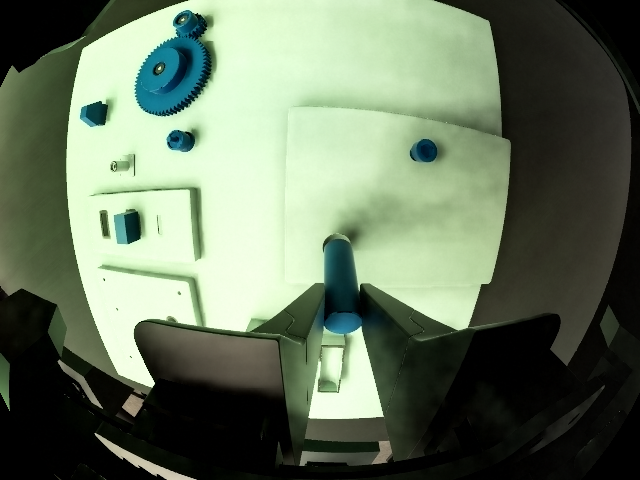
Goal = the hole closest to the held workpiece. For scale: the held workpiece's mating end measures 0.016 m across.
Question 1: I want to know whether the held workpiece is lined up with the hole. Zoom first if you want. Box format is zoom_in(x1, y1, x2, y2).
zoom_in(270, 200, 440, 370)
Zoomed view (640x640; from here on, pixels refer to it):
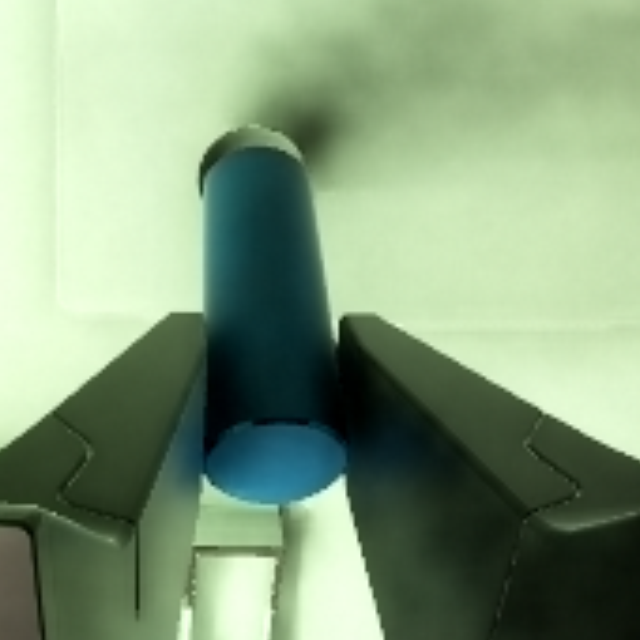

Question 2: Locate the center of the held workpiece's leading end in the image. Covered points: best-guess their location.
[257, 189]

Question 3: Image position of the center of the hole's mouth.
[252, 179]

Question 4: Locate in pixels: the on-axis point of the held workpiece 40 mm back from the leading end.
[271, 399]

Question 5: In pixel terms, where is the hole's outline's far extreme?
[263, 228]

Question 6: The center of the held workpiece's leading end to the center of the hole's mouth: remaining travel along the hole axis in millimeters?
8.6 mm

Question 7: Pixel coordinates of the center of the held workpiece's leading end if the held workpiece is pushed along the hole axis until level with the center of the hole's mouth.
[253, 172]

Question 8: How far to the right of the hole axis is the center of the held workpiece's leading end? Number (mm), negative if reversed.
0.4

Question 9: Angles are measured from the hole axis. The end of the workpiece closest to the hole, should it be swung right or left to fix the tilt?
It should be swung left.

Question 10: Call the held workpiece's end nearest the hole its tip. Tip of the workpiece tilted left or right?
Right

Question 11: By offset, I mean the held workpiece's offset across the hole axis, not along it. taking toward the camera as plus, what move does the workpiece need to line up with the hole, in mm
-1.0 mm

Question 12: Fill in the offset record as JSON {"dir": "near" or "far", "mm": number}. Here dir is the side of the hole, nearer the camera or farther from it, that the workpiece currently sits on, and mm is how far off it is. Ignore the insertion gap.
{"dir": "near", "mm": 1.0}

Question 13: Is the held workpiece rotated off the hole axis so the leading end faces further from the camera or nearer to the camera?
Nearer

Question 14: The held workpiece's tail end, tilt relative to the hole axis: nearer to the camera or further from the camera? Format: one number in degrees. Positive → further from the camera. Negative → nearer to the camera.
19
